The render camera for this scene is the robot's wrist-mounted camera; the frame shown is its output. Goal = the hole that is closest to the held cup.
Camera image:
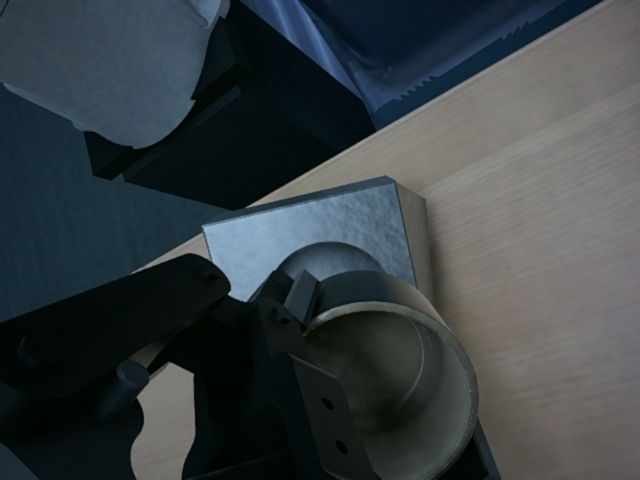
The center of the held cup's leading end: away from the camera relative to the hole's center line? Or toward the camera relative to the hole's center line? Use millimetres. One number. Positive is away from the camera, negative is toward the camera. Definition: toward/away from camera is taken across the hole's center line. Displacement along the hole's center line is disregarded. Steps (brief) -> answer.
Leading end at [361, 349], hole at [330, 305]
Gap along the axis ≈ 59.6 mm
Pushed straight in, it lands at [352, 298]
Its miss has a component of 4.2 px toward the camera
Scale that way ≈ 2.15 px/mm
Offset = 4.2 / 2.15 = 2.0 mm
Answer: -2.0

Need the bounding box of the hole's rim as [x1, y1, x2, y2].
[265, 241, 394, 365]

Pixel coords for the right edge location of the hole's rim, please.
[394, 298]

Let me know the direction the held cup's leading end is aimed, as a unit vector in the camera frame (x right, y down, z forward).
[0.01, -0.17, 0.98]

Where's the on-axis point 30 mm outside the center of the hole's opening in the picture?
[330, 327]

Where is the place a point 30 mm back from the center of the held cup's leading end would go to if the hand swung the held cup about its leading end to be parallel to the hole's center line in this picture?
[369, 390]

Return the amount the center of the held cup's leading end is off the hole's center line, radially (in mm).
10.6 mm
